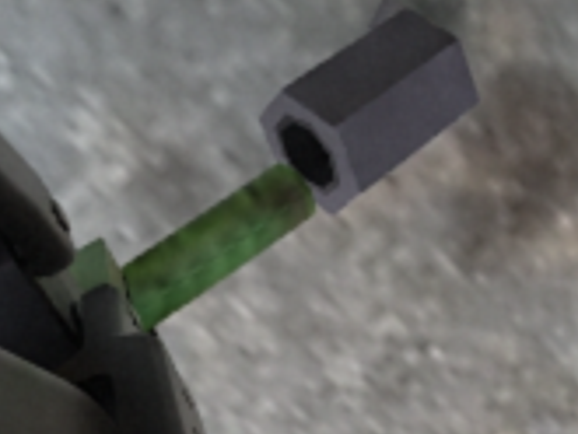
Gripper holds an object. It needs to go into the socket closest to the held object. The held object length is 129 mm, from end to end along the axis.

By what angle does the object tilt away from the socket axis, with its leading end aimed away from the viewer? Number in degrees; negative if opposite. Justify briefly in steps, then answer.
Leading end at (298, 187)
30 mm back along its center line: (171, 274)
If it were straight, that would be at (176, 273)
The difference has a component of 4.2 px away from the viewer
At about 1.74 px/mm, that's 4.2 / 1.74 = 2.4 mm
Its rear end leans asin(2.4 / 30) = 5° that way, so its leading end points toward the viewer
So: -5

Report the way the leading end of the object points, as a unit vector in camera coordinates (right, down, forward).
[0.82, -0.52, 0.24]

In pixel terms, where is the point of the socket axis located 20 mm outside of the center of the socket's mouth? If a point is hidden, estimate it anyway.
(229, 209)

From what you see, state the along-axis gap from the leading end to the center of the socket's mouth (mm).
5.6

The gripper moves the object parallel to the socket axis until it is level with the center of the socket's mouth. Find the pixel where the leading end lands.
(319, 172)
